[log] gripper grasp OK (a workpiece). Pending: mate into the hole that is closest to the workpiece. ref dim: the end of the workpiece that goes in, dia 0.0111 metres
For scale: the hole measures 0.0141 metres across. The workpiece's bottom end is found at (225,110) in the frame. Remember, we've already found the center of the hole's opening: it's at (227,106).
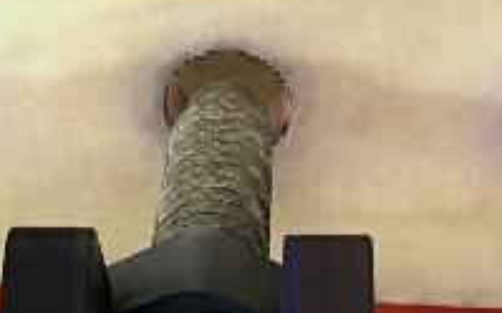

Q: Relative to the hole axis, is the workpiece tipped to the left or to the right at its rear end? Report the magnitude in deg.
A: 0.6 deg right
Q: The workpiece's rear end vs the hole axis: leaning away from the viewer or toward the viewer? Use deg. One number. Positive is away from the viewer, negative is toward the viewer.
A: -2.2
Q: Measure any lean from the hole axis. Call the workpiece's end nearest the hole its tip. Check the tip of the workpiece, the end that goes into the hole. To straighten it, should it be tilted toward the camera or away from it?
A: Toward the camera
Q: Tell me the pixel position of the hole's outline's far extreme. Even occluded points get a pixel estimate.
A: (221,159)
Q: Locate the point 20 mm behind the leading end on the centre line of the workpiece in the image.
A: (216,198)
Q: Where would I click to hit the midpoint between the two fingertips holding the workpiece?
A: (194,284)
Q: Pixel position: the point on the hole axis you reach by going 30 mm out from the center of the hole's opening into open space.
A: (209,254)
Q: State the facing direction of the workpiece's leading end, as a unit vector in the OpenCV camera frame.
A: [0.05, -0.37, 0.93]
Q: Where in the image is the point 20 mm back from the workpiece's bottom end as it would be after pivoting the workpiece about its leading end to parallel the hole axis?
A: (213,205)
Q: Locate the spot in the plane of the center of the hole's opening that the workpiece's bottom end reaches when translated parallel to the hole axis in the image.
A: (225,103)
